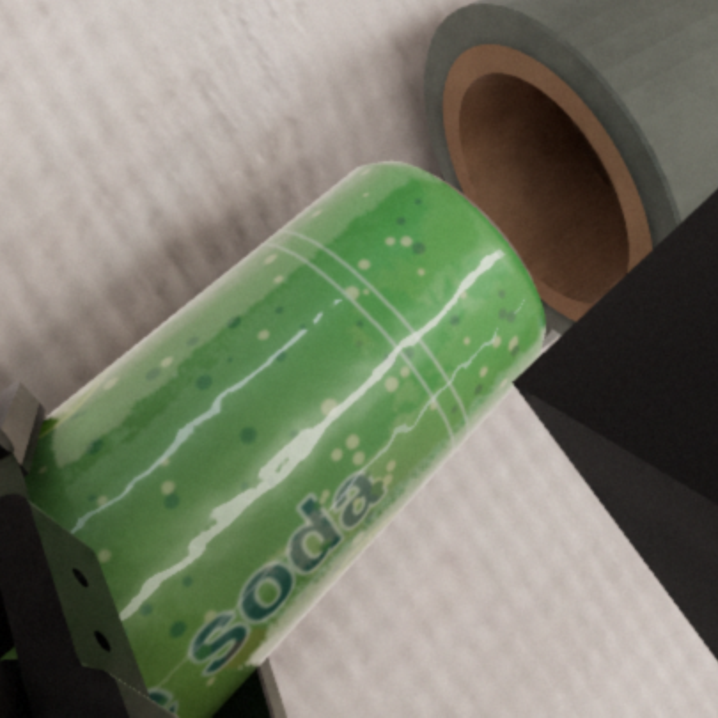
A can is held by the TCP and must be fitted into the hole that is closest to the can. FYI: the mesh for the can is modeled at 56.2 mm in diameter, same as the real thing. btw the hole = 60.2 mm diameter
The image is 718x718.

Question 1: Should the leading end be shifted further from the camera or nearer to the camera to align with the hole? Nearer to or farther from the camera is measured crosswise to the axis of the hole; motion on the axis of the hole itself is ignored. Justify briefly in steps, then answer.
Leading end at (459, 251), hole at (536, 190)
Gap along the axis ≈ 27.3 mm
Pushed straight in, it lands at (552, 196)
Its miss has a component of 11.6 px nearer to the camera
Scale that way ≈ 2.11 px/mm
Offset = 11.6 / 2.11 = 5.5 mm
Final answer: further
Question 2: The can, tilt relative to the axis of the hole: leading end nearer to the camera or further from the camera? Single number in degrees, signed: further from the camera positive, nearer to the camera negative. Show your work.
If it were straight, the can would be seen about 67° from end-on
It's seen about 67° from end-on
Its back end leans 67 - 67 = 0°
Final answer: 0
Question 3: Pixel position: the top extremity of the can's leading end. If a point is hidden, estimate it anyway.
(385, 165)
